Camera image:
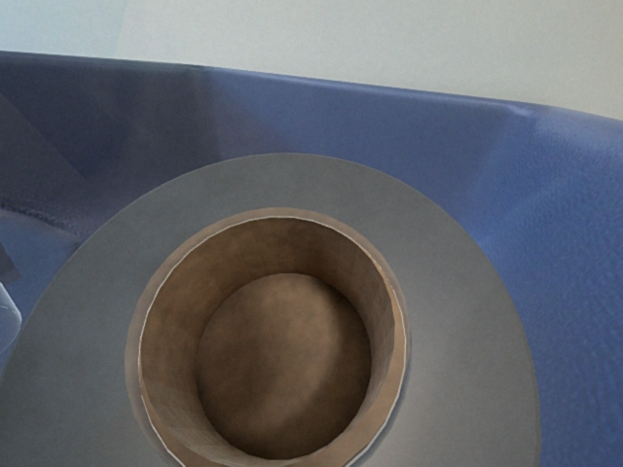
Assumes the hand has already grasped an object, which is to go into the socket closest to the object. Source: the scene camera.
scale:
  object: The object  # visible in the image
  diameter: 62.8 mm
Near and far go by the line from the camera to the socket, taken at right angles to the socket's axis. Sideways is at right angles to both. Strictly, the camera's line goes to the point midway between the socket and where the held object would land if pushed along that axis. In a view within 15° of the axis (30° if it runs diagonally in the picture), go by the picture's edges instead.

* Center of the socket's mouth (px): (269,311)
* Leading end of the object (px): (275,326)
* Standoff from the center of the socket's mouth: 5.0 mm
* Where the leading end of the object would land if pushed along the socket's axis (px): (277,333)

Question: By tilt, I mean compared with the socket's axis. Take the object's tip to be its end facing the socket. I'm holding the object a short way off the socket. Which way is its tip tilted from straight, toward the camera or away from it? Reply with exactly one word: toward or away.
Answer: away

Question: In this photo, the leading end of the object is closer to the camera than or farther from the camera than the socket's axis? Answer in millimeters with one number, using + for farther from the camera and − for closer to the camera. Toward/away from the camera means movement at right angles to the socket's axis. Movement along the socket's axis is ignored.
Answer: -6.1

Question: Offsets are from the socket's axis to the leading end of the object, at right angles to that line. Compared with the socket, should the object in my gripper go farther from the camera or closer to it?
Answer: It should go farther from the camera.
